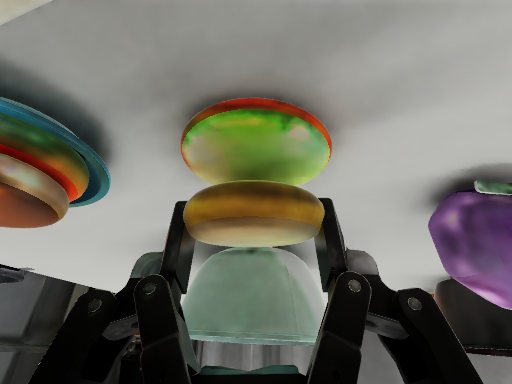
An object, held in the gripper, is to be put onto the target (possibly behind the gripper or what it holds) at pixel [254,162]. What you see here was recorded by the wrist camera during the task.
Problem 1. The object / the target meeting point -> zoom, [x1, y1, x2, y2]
[90, 50, 390, 350]
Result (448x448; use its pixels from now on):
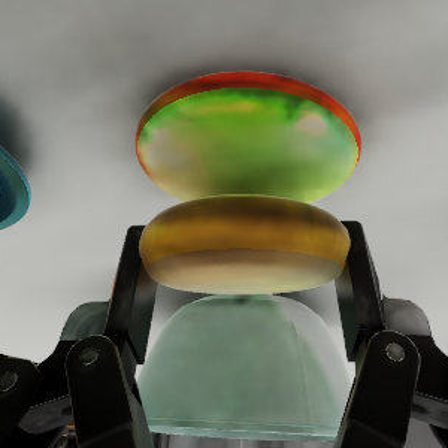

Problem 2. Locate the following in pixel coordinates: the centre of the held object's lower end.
(246, 223)

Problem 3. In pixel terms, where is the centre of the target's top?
(245, 167)

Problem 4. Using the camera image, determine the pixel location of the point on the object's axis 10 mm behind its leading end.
(246, 252)

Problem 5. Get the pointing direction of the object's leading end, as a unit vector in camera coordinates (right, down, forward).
[0.01, -0.93, 0.36]

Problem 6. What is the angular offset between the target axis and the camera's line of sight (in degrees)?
54

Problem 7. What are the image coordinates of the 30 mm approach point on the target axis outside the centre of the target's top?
(241, 249)

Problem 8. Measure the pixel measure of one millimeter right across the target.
3.0

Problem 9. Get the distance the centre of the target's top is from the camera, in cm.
14.3 cm

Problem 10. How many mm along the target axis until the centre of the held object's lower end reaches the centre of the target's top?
18 mm

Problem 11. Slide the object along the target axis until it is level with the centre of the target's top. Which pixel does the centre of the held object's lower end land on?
(248, 176)

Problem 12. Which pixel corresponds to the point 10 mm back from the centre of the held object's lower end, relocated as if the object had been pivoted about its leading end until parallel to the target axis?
(245, 251)

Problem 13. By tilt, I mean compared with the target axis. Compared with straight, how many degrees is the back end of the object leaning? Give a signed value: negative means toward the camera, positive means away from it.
+8°

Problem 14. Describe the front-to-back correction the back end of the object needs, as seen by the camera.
Leaning toward the camera

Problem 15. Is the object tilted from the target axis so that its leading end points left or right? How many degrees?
1° left

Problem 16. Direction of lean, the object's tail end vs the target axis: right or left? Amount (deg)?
1° right

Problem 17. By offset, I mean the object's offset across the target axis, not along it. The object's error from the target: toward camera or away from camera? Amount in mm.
Away from camera, 5 mm.

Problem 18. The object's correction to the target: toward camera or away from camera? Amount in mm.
Toward camera, 5 mm.

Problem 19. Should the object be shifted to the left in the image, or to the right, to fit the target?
It should be shifted to the left.

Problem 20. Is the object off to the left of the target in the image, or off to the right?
It's off to the right.
